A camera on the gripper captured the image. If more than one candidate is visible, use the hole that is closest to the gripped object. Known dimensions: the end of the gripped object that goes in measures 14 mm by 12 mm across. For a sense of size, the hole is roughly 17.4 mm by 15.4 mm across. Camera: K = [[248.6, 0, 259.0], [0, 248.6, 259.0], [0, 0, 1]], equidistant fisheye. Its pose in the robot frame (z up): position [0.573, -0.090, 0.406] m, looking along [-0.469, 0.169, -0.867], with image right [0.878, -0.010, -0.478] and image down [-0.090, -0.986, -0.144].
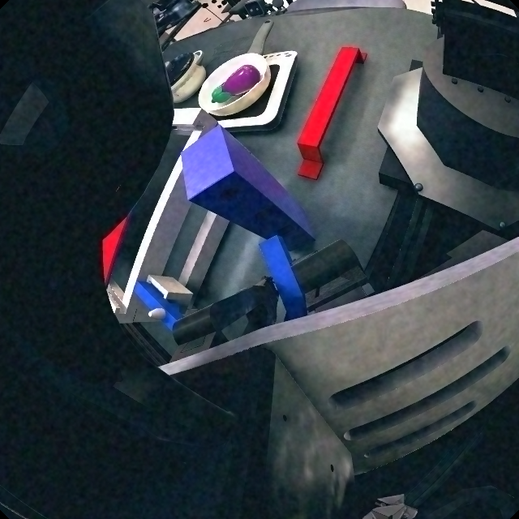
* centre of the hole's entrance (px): (262, 216)
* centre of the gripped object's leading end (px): (270, 240)
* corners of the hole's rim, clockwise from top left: (248, 218), (268, 207), (277, 214), (257, 224)
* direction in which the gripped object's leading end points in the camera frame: [-0.38, -0.91, 0.16]
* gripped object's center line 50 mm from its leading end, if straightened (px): (293, 312)
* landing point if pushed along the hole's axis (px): (260, 210)
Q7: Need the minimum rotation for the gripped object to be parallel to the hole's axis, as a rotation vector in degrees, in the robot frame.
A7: [-10, -3, -2]
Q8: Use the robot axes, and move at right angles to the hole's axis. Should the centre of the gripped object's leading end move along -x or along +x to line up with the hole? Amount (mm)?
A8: -x, 3.3 mm
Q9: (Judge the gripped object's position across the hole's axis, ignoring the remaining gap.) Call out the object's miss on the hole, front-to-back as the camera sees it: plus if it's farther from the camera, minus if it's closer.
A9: -10.4 mm
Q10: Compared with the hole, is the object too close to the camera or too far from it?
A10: Too close
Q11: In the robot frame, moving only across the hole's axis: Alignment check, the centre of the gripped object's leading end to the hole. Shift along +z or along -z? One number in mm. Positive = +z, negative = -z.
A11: -9.8
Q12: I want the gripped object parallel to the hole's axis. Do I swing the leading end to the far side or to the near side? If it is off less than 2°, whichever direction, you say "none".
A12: far side
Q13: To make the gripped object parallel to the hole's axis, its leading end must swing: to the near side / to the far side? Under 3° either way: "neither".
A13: far side
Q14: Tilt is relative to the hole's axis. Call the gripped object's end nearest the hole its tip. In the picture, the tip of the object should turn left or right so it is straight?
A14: right
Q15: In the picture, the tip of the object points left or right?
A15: left
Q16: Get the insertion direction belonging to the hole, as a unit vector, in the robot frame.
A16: [-0.30, 0.95, 0.00]
